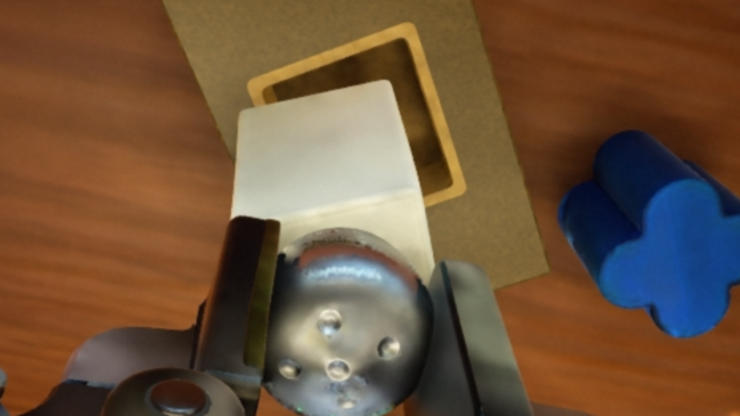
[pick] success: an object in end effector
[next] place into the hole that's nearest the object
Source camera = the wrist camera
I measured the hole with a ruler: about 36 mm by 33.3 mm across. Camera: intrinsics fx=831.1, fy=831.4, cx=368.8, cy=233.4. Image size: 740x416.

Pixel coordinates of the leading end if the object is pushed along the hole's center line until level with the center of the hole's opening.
[331, 156]
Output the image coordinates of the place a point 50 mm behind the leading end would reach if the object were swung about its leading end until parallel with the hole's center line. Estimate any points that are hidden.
[333, 278]
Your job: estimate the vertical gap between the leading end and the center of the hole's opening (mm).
10.0 mm
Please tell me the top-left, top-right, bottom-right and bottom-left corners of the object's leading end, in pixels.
[237, 108], [389, 76], [418, 230], [277, 260]
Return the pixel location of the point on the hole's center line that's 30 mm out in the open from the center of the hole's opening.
[366, 186]
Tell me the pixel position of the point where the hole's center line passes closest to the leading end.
[362, 153]
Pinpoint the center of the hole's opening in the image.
[360, 138]
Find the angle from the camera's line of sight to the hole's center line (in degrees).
17°
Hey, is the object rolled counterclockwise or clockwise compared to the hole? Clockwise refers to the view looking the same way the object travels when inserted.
Clockwise
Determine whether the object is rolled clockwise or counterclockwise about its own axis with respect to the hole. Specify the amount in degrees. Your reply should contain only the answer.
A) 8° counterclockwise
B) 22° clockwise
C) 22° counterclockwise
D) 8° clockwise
D
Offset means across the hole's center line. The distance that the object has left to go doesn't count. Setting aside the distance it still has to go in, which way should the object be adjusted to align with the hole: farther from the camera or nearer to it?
Nearer
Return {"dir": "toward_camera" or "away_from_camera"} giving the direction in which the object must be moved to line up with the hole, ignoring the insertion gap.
{"dir": "toward_camera"}
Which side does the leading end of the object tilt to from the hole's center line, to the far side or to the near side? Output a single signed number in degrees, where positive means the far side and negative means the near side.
2
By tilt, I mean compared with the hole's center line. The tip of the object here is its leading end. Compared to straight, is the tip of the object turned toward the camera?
No
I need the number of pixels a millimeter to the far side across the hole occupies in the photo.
4.4
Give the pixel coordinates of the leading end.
[331, 171]
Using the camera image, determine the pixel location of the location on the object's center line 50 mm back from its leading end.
[337, 270]
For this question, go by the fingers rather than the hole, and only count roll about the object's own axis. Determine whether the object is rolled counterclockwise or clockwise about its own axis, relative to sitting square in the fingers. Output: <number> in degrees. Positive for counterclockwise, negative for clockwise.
25
